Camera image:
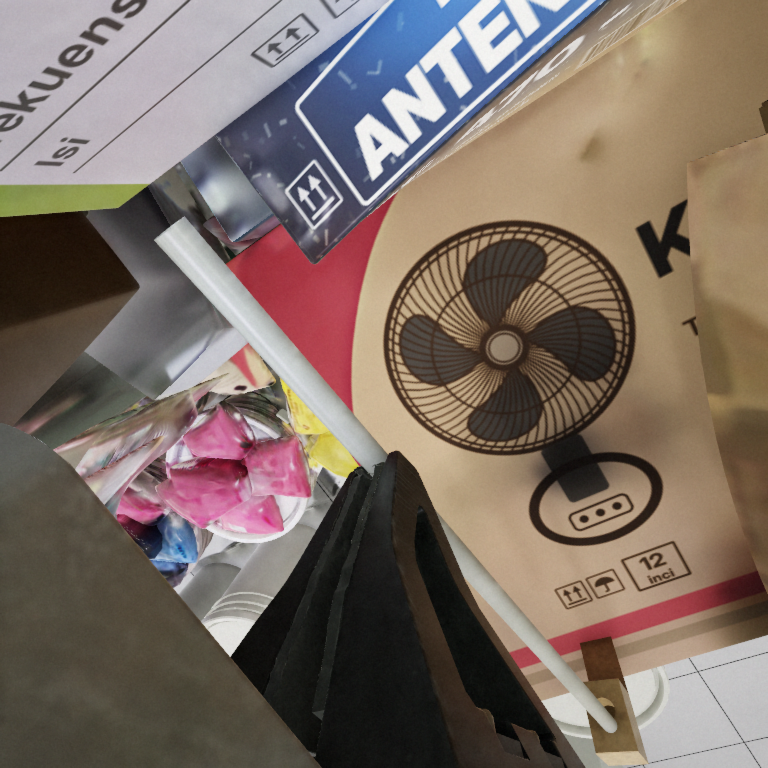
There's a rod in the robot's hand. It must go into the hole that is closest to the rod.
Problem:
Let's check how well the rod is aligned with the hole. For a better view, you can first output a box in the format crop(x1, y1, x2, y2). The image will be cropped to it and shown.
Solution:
crop(560, 668, 660, 768)
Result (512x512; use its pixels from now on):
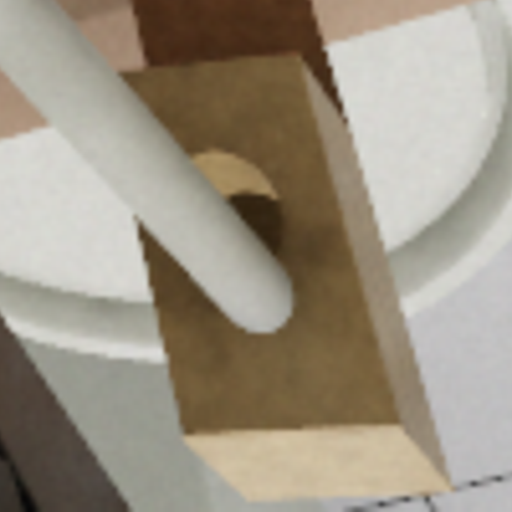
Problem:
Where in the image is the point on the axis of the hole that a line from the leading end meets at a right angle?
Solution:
(223,209)
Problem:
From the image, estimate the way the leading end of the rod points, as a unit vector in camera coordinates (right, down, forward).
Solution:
[0.52, 0.68, 0.51]
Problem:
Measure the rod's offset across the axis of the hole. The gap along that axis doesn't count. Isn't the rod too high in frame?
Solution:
No
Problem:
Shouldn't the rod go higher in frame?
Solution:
Yes
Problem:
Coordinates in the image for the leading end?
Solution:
(253,289)
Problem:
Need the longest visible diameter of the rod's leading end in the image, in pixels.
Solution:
92 px
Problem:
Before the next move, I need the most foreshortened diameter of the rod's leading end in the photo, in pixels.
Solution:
73 px
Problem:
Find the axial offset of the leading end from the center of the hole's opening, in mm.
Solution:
1.4 mm
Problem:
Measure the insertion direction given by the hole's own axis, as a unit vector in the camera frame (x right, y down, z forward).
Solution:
[0.49, 0.66, 0.57]
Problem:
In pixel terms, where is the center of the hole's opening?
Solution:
(226,213)
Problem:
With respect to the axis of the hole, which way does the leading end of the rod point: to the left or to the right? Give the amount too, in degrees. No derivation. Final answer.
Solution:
Right, 2.3 degrees
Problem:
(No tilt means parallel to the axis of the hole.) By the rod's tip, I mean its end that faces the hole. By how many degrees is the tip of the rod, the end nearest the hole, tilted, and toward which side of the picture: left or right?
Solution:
2.3° to the right
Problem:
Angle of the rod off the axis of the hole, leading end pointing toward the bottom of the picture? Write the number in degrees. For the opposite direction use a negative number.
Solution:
3.3
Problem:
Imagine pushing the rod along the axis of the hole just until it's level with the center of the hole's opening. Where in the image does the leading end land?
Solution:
(256,292)
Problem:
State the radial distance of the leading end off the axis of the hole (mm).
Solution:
6.9 mm
